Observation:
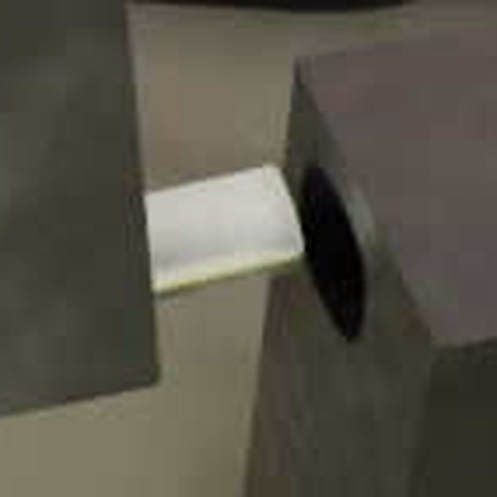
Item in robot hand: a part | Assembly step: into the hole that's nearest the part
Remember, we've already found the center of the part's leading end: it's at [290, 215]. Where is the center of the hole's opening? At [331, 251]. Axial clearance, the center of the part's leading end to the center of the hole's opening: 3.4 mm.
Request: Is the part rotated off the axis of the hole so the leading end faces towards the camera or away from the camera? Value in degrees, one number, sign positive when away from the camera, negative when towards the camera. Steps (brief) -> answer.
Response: Leading end at [290, 215]
10 mm back along its center line: [154, 247]
If it were straight, that would be at [156, 239]
The difference has a component of 4.6 px away from the camera
At about 3.0 px/mm, that's 4.6 / 3.0 = 1.5 mm
Its back end leans asin(1.5 / 10) = 9° that way, so its leading end points towards the camera
Final answer: -9
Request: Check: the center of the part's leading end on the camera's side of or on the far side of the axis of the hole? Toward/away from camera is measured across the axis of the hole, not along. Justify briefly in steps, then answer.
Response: Leading end at [290, 215], hole at [331, 251]
Gap along the axis ≈ 3.4 mm
Pushed straight in, it lands at [334, 206]
Its miss has a component of 12.2 px towards the camera
Scale that way ≈ 4.18 px/mm
Offset = 12.2 / 4.18 = 2.9 mm
Final answer: camera's side
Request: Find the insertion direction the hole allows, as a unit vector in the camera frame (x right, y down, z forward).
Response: [0.97, -0.15, 0.21]
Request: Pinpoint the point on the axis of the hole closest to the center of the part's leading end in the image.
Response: [287, 259]
